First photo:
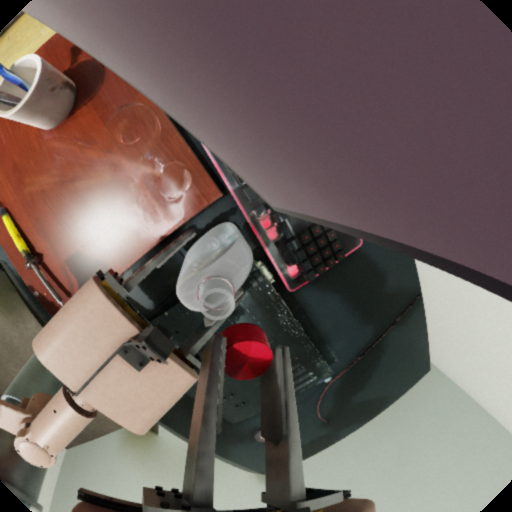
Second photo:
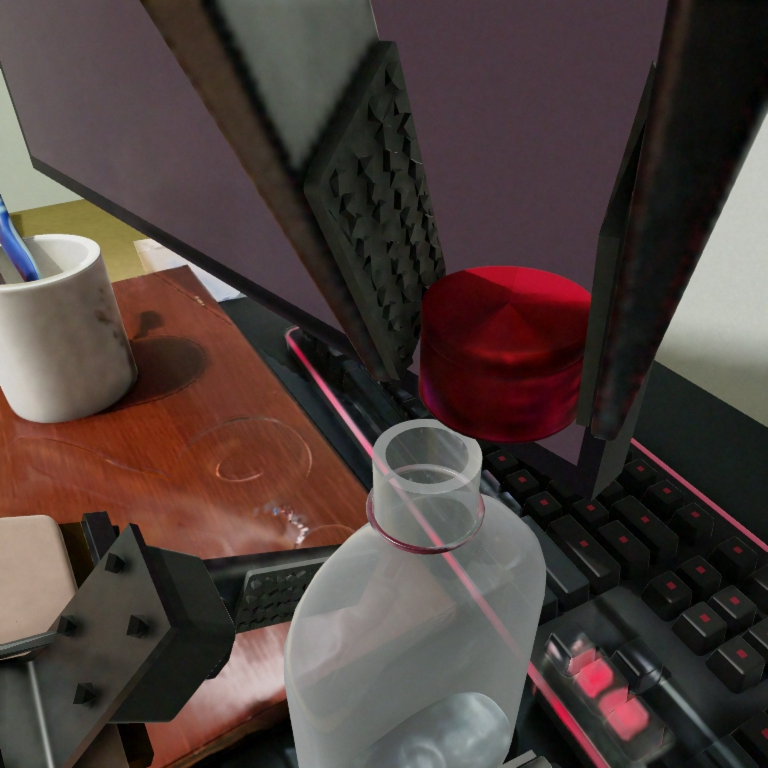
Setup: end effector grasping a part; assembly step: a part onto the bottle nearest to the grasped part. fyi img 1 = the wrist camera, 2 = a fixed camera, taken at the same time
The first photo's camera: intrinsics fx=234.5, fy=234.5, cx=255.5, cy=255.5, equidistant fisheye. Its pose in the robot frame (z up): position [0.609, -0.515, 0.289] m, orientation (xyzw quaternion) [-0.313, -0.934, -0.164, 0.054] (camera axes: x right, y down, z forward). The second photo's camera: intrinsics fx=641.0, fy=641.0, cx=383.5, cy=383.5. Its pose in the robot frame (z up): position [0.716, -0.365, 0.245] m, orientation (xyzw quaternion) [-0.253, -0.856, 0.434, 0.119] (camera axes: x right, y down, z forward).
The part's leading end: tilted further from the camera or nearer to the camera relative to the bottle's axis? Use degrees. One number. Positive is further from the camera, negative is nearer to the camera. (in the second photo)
0.2
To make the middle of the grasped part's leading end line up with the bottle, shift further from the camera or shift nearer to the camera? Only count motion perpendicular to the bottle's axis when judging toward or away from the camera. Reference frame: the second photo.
Further
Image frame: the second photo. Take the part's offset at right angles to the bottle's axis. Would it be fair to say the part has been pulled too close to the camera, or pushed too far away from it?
pulled
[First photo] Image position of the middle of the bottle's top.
(217, 304)
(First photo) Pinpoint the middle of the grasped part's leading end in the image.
(242, 343)
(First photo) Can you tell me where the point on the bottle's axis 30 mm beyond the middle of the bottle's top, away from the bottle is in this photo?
(220, 328)
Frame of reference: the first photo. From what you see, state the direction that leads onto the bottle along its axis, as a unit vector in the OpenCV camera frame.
[-0.20, -0.27, 0.94]
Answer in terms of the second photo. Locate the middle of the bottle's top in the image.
(427, 454)
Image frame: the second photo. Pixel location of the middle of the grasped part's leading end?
(500, 388)
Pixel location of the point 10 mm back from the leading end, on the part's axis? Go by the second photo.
(505, 342)
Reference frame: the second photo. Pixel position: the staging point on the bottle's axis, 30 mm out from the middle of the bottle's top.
(430, 343)
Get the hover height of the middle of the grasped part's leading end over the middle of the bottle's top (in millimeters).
28.9
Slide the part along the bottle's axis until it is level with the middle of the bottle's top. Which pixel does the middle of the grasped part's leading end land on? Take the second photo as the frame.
(487, 497)
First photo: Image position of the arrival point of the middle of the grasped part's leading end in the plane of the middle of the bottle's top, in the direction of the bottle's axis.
(236, 319)
